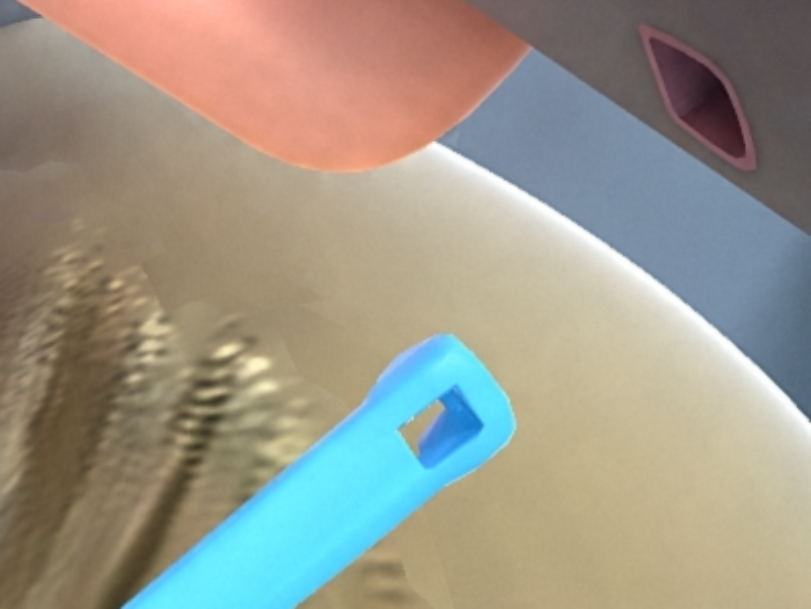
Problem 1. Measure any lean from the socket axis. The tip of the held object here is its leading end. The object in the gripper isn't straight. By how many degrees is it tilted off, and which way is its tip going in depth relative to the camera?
6.6°, tip away from the camera
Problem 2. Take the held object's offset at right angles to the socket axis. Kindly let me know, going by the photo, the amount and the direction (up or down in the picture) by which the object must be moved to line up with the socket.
Up, 7 mm
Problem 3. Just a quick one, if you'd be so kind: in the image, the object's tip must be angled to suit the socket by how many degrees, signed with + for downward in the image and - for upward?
+3.3°
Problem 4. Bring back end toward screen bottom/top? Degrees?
Toward screen top, 3.3°
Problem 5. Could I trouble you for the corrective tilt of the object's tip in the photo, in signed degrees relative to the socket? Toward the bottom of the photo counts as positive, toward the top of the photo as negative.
+3.3°
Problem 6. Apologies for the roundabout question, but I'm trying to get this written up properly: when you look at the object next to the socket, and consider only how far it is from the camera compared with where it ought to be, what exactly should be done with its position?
Move it farther from the camera
